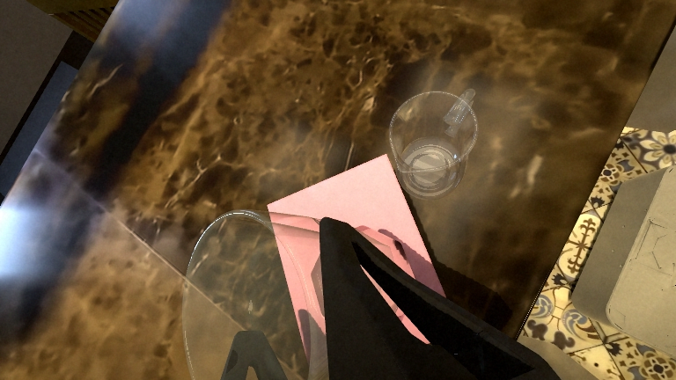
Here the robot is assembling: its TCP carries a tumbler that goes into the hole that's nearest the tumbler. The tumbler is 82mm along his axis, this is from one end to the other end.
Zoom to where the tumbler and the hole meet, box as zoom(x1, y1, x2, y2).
zoom(190, 90, 480, 380)
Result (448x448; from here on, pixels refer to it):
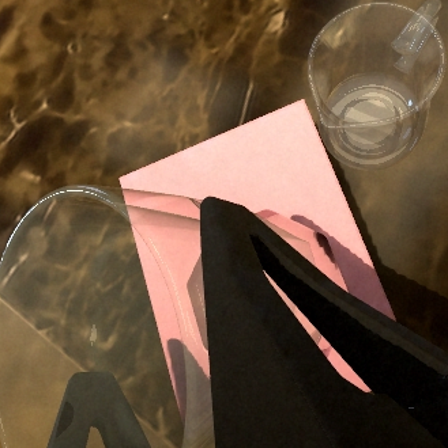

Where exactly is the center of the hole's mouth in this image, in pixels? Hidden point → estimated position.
[264, 293]

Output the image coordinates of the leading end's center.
[257, 296]

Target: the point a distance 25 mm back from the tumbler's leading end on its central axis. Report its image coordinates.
[217, 308]

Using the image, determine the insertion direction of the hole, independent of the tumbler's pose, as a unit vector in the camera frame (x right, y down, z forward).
[0.30, 0.19, 0.94]

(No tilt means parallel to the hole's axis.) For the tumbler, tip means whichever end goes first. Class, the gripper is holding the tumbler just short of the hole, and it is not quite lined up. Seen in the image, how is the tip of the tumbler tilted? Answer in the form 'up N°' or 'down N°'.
up 3°

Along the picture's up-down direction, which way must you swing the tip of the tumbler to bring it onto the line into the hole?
Downward

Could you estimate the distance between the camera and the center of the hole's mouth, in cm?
19.9 cm

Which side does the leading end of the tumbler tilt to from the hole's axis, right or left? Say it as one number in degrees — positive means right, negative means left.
20

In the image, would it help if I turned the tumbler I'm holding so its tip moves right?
No

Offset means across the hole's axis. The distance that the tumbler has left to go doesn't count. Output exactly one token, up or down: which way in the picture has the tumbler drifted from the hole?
up

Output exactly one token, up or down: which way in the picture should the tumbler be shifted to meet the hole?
down

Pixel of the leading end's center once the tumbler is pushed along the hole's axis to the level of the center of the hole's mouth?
[271, 288]

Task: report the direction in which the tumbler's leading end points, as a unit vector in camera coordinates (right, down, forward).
[0.60, 0.10, 0.79]

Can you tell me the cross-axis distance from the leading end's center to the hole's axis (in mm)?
4.0
